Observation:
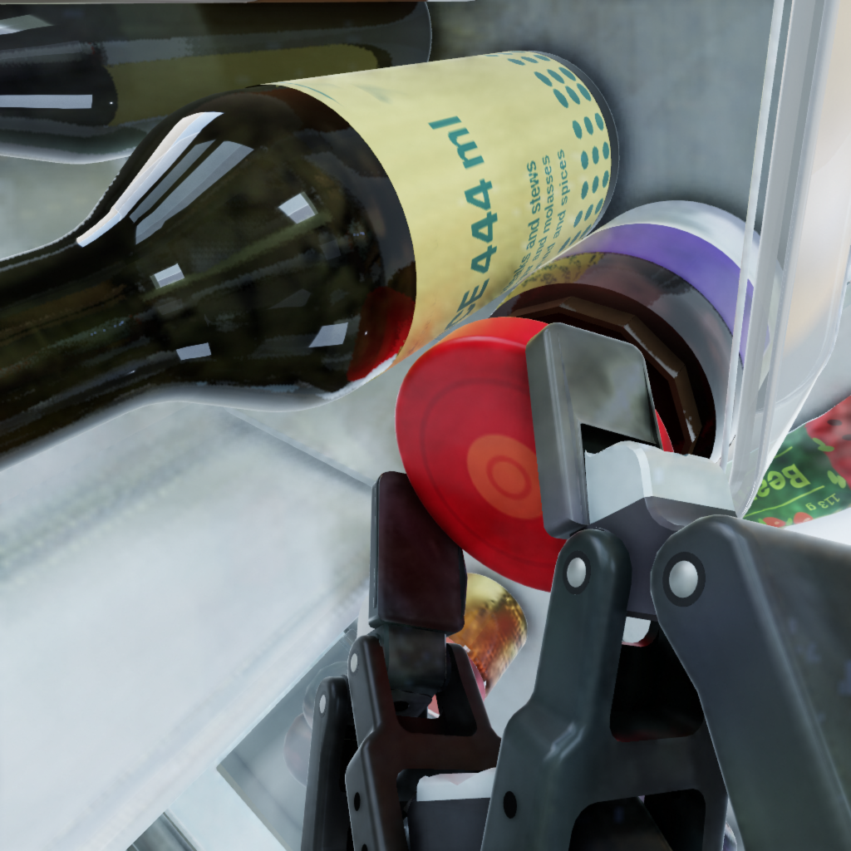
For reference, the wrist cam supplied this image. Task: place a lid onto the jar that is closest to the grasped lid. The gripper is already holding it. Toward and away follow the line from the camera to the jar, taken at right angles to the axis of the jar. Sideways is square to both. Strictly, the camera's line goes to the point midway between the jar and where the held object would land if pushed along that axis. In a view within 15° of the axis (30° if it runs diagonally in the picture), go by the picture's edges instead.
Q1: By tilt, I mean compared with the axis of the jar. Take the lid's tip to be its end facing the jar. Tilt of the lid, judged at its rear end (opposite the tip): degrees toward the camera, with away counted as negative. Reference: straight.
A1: -4°

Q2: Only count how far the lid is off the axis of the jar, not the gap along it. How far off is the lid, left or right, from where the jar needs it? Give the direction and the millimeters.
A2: 0.7 mm left

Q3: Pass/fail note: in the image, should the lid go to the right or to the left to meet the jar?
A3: To the right

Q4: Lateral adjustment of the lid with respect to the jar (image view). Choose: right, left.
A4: Right
